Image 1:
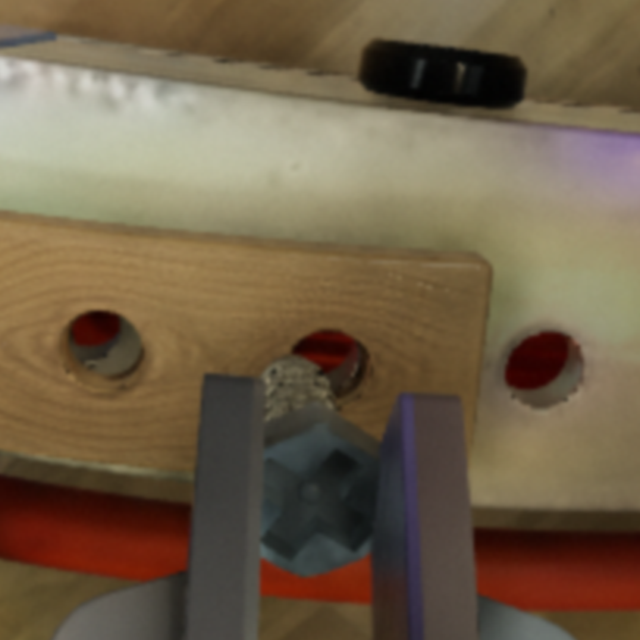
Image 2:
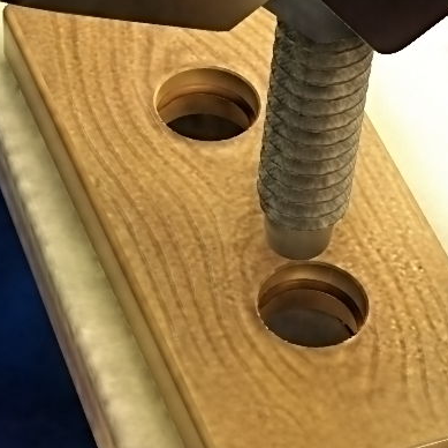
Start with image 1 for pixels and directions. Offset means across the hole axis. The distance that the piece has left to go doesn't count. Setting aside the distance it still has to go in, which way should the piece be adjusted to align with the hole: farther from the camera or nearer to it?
Farther

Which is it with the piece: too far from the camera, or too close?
Too close to the camera, 1.7 mm.

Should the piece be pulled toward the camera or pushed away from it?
pushed

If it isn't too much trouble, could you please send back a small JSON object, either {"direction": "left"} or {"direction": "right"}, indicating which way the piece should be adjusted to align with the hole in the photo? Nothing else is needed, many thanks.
{"direction": "right"}

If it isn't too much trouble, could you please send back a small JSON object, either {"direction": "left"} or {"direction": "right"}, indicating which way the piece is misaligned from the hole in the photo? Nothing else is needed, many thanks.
{"direction": "left"}

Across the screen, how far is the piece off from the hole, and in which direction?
6.1 mm to the left
